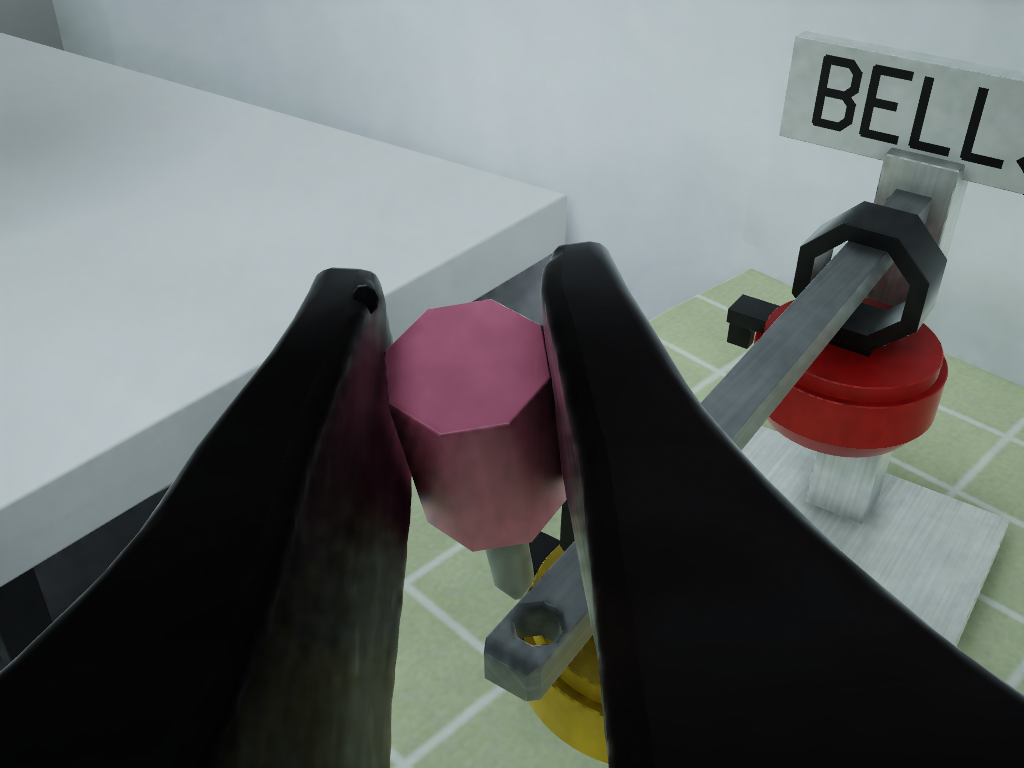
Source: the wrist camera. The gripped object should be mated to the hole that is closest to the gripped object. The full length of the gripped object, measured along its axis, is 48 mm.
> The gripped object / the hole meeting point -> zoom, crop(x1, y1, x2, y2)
crop(290, 378, 680, 768)
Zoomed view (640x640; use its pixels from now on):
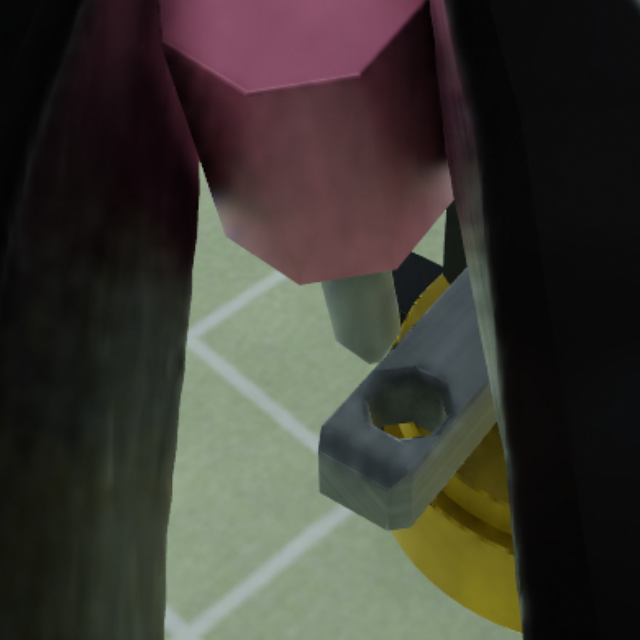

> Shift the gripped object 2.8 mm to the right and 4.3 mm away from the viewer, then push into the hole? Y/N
No. Tilt the gripped object's top 6° to the right and 18° away from the viewer, pivoting on its lower end. Then make that move, and slide it straight in.

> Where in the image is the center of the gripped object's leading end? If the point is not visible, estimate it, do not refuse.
x=373, y=352

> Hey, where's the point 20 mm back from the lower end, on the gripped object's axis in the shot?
x=345, y=224

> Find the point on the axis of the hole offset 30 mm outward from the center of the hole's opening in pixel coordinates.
x=417, y=122

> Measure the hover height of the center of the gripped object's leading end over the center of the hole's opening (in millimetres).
10.4 mm

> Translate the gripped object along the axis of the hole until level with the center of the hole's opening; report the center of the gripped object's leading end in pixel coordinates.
x=371, y=441
